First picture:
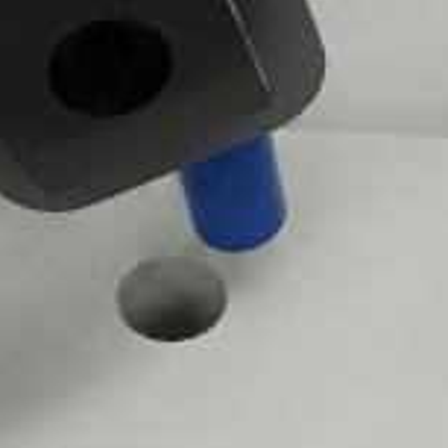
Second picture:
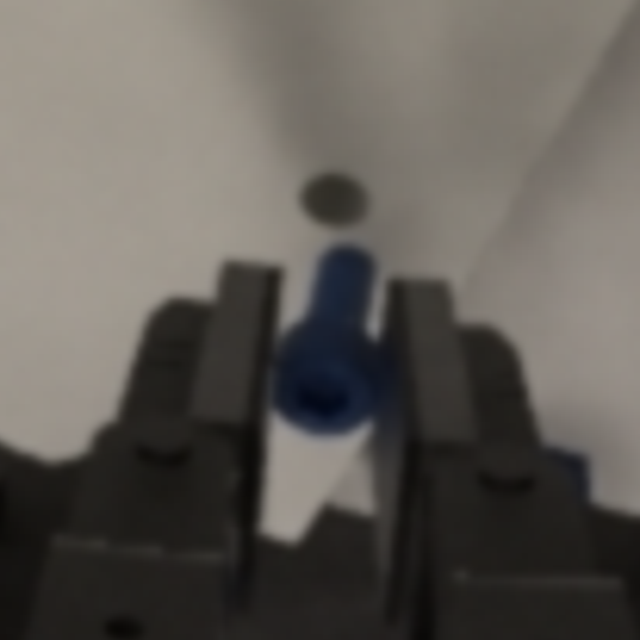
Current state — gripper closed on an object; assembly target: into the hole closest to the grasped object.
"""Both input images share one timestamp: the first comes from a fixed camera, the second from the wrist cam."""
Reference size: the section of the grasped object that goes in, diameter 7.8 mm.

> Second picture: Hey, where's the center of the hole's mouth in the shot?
(335, 202)

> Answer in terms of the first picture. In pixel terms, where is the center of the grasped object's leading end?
(240, 217)

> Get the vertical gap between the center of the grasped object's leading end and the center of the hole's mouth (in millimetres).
5

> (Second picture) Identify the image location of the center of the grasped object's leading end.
(347, 268)

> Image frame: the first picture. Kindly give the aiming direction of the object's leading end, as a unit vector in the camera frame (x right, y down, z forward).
[0.12, 0.63, 0.77]

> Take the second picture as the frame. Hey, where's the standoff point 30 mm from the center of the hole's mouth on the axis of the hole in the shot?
(306, 376)

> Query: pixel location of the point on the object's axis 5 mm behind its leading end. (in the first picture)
(230, 178)

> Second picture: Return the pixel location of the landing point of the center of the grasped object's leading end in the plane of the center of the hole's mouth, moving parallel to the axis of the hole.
(351, 240)

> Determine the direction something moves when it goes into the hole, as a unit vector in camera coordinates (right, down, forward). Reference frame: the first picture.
[-0.05, 0.69, 0.73]

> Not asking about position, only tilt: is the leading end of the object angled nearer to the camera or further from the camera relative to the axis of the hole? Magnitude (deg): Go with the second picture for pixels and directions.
11° further

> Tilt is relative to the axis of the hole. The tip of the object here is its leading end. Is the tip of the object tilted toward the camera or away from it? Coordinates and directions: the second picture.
away

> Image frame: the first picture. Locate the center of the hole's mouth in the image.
(172, 295)

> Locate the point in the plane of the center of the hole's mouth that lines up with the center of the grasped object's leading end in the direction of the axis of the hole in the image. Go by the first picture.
(239, 259)

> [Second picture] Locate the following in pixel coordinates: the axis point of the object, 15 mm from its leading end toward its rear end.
(334, 336)

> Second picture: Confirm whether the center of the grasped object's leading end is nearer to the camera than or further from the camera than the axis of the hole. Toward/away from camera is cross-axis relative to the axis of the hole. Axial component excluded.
further

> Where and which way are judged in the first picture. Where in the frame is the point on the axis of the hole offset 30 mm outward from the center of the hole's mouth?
(164, 9)
